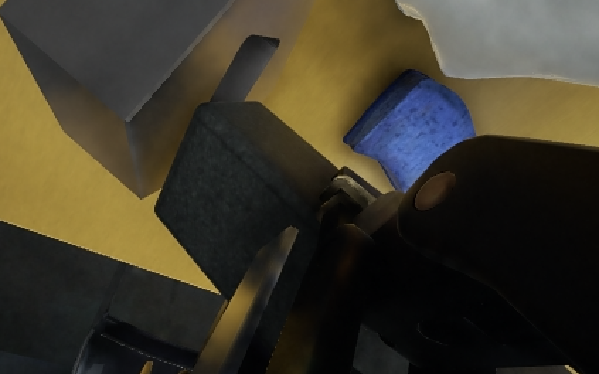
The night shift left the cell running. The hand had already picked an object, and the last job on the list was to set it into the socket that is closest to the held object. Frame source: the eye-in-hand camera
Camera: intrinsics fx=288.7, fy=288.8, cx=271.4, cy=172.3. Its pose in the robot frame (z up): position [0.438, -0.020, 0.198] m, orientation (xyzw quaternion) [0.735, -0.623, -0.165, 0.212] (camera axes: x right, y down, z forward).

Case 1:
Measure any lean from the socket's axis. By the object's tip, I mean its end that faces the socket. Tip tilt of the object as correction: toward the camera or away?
As correction, the tip should be tilted 14° toward the camera.

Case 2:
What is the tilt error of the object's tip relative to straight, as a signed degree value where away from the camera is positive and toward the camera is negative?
+14°

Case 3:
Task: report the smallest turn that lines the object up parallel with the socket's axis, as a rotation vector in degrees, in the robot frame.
[12, -7, -3]

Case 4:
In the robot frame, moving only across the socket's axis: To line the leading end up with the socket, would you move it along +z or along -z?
-z
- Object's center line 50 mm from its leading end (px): (299,253)
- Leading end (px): (202,153)

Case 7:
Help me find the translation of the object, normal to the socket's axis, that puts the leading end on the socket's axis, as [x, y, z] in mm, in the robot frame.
[15.7, -12.7, -11.1]
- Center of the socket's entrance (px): (230,98)
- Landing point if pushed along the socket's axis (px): (189,142)

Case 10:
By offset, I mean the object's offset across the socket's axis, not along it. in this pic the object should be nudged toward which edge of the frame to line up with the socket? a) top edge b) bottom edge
a

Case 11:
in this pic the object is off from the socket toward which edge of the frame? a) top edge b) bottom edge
b

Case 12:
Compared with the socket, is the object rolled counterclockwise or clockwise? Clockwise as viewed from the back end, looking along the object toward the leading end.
Counterclockwise
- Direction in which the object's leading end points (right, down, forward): [-0.69, -0.66, 0.29]
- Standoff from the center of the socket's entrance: 6 mm

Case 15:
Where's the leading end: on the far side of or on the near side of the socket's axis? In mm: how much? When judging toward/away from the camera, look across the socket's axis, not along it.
Near side, 3 mm
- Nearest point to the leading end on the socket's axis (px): (243,108)
